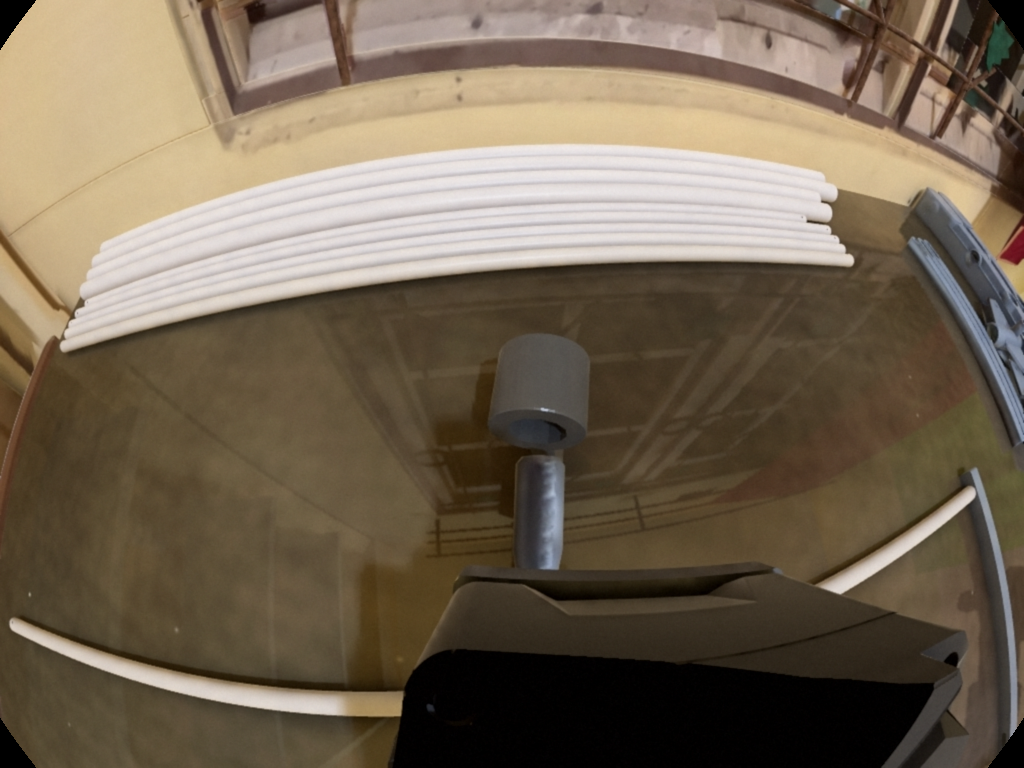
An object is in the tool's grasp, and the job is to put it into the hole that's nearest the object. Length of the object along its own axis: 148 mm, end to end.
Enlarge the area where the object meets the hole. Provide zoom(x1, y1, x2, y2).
zoom(420, 370, 670, 620)
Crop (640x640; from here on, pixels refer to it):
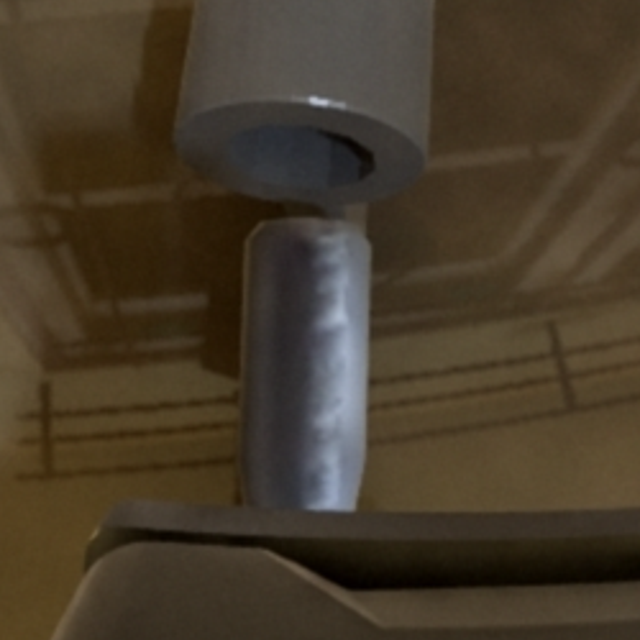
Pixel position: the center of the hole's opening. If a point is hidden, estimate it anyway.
(299, 158)
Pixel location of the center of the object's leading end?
(308, 224)
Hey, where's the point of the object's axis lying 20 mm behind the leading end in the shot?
(305, 372)
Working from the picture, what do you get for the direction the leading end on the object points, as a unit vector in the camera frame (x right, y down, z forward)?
[0.03, -0.95, 0.30]
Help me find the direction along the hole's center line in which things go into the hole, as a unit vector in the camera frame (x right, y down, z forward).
[0.12, -0.86, 0.50]
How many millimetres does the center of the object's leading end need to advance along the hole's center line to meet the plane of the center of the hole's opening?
8.7 mm
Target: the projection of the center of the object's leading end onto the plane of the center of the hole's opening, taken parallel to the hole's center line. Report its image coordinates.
(314, 165)
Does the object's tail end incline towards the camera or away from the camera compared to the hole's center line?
Away
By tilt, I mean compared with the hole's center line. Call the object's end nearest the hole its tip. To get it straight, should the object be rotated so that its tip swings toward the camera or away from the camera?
Away from the camera
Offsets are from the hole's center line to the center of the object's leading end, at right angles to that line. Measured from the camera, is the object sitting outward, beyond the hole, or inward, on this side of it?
Outward
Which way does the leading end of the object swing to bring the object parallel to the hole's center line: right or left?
Right
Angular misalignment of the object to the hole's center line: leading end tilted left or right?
Left
